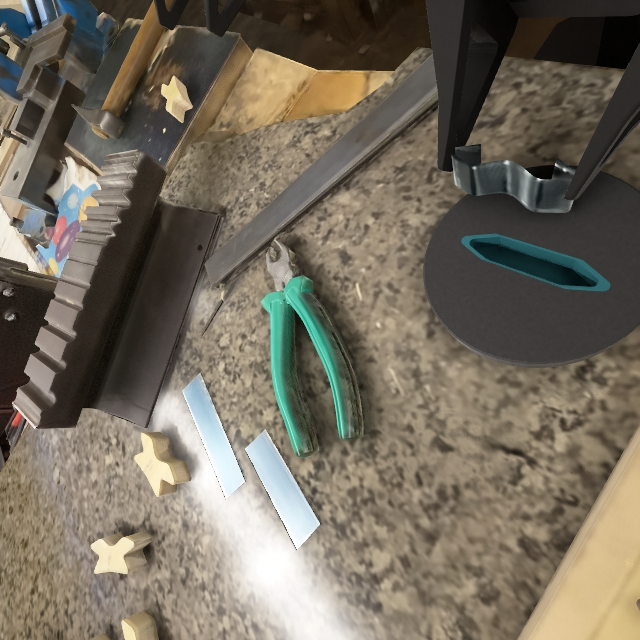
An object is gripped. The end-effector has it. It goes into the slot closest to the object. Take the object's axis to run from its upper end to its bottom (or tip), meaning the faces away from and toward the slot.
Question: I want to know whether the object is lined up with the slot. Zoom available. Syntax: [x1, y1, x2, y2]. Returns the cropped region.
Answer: [320, 20, 640, 340]
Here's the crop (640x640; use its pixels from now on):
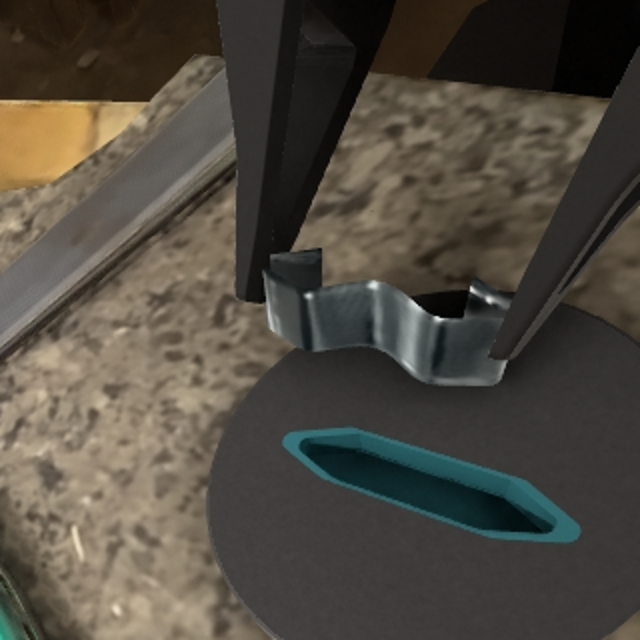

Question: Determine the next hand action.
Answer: Swing the object's upper end 5 deg to the left and 7 deg nearer to the camera, pivoting on its bottom. Shift the object 8 mm to the right and 37 mm nearer to the camera. Then guide it straight in.
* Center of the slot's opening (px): [416, 479]
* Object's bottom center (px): [375, 346]
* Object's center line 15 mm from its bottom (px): [378, 307]
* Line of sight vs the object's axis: 38 deg
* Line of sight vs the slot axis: 22 deg
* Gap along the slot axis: 4 mm
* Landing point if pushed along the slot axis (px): [375, 354]
